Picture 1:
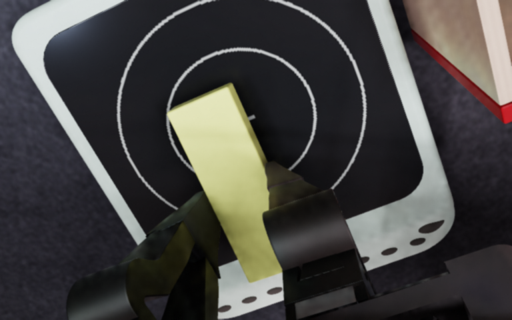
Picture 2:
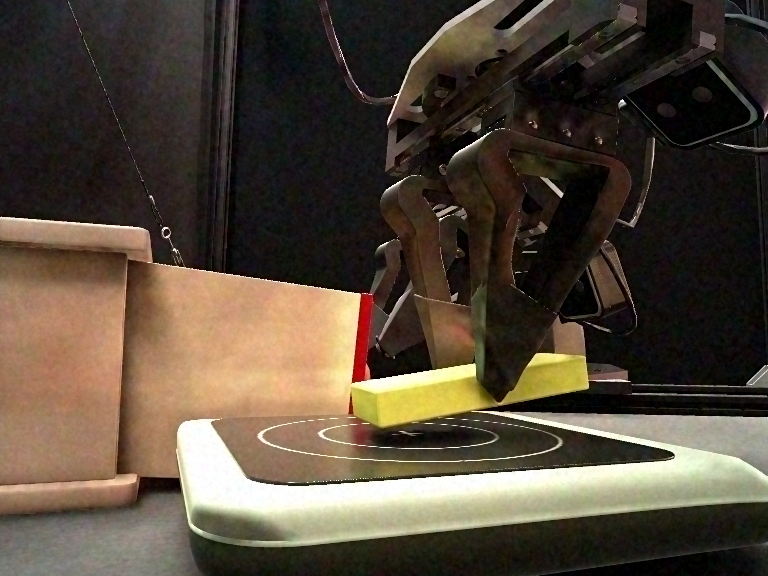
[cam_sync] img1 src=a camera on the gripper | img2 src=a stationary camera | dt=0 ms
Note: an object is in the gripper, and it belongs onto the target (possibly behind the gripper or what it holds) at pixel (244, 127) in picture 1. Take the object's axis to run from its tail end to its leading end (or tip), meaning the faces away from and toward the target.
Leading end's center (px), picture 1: (242, 181)
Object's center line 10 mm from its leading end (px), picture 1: (239, 189)
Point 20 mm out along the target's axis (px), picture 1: (242, 145)
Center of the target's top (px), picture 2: (415, 433)
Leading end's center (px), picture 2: (472, 403)
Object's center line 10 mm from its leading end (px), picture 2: (469, 374)
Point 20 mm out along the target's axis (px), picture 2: (415, 374)
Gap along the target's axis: 11 mm
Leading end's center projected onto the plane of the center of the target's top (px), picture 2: (473, 434)
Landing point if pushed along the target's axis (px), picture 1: (243, 170)
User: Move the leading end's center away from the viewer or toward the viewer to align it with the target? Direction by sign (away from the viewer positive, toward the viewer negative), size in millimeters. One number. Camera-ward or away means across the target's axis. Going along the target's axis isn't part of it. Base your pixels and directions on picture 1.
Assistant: -20
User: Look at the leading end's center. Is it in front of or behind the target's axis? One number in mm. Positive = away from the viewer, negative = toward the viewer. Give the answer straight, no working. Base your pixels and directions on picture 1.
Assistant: 20
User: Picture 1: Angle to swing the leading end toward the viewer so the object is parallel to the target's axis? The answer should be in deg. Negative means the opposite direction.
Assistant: 6
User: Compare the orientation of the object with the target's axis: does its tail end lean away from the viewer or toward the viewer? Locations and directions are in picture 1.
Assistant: Toward
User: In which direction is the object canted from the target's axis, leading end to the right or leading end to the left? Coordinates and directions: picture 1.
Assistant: Right
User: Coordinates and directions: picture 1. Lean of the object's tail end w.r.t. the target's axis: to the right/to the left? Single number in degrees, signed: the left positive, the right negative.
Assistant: 5
